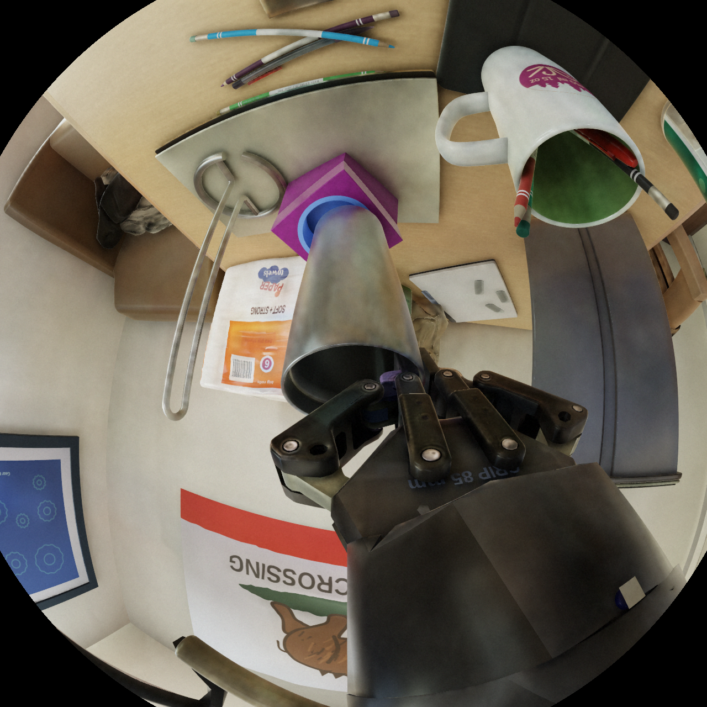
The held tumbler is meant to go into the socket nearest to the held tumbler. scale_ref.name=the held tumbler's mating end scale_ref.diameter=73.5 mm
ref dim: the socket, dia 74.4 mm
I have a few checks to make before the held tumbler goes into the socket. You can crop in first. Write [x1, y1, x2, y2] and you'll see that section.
[200, 120, 500, 420]
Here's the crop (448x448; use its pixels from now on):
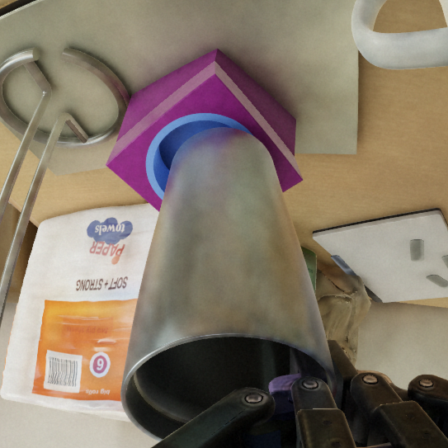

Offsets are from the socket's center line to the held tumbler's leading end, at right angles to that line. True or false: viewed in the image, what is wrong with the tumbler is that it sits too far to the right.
True

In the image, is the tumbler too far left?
No

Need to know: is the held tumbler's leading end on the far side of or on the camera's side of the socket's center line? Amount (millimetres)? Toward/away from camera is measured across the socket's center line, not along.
0 mm

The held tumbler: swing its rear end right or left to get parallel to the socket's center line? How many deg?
0°

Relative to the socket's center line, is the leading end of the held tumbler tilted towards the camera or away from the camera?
away

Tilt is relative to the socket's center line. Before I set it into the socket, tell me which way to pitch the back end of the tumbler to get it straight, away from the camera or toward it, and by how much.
Away from the camera by 2°
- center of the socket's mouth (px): (204, 167)
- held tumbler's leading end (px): (222, 174)
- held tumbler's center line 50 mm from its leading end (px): (223, 208)
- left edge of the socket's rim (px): (153, 169)
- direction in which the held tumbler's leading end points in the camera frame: [-0.03, -0.76, 0.65]
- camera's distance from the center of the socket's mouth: 31.1 cm
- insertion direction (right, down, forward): [-0.03, -0.78, 0.62]
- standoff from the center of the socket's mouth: 11 mm
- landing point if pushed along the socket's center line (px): (222, 167)
